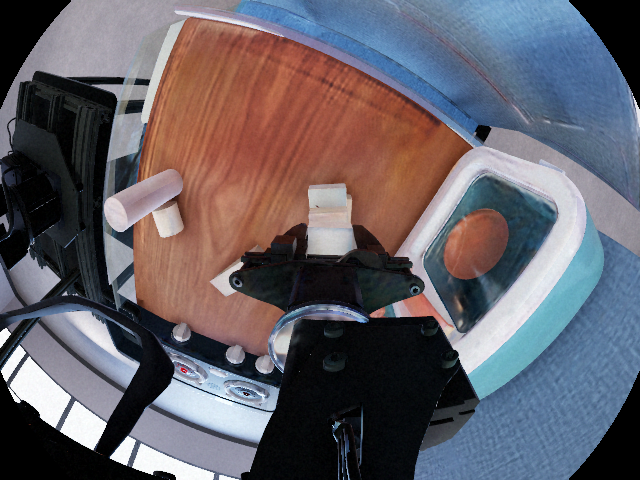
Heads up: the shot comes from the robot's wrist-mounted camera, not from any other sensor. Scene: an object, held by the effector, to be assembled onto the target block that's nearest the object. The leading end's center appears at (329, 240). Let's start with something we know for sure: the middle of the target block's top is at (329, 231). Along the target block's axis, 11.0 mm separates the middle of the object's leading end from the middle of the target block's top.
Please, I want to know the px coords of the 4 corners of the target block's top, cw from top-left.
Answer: (308, 215), (348, 212), (349, 245), (311, 248)
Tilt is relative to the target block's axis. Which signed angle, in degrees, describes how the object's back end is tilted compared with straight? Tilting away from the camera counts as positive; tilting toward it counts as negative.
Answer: -9°
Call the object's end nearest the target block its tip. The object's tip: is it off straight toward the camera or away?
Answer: Away, by 9°.
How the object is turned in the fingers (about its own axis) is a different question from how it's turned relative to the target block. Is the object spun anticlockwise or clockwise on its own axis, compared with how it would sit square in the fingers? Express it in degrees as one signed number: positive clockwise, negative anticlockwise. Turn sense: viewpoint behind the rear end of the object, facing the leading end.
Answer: 0
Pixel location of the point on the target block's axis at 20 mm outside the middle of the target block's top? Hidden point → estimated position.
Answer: (329, 243)
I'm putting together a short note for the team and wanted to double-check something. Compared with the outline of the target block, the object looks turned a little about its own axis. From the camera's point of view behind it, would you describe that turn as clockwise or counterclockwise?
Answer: Clockwise
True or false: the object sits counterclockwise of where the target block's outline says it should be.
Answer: False.
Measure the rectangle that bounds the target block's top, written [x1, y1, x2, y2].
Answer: [308, 212, 349, 248]
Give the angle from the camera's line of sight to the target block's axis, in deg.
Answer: 26 degrees
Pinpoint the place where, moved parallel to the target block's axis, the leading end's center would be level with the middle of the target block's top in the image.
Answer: (329, 234)
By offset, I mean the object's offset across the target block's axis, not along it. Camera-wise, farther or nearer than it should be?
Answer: Farther
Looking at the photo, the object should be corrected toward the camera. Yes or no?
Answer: Yes
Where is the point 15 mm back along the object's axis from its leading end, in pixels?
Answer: (329, 247)
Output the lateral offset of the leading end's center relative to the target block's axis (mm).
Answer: 3 mm
